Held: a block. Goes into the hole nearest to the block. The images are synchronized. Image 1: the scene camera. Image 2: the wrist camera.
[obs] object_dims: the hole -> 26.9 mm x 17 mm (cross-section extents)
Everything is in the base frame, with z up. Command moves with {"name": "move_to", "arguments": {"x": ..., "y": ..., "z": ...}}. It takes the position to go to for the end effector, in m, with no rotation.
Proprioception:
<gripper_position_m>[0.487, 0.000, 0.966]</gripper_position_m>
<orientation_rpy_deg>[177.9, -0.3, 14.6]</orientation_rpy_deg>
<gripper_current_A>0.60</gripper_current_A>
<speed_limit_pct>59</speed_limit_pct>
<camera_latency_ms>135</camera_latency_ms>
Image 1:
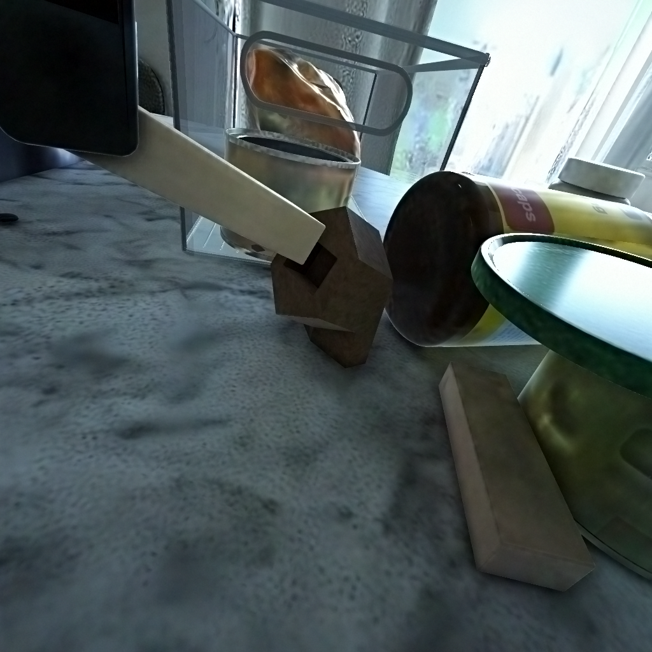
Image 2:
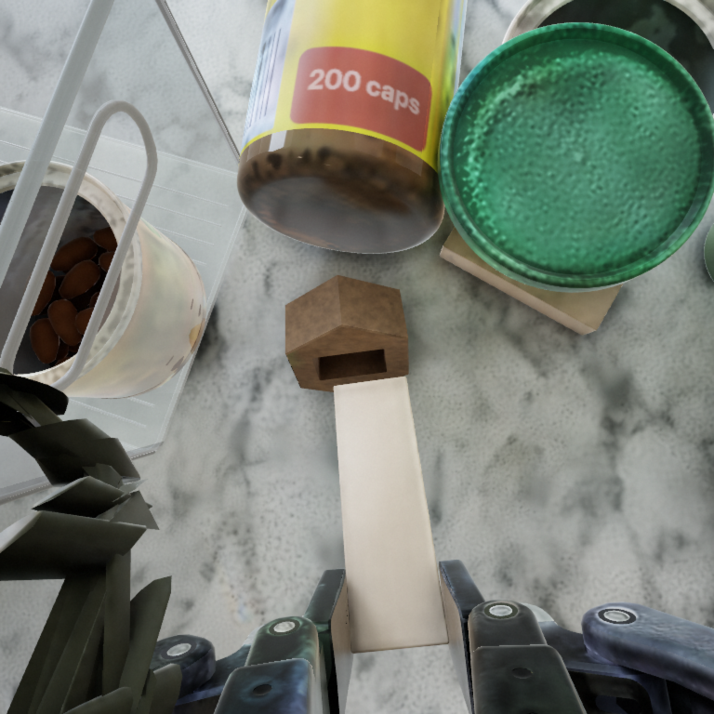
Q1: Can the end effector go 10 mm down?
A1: {"name": "move_to", "arguments": {"x": 0.487, "y": 0.000, "z": 0.956}}
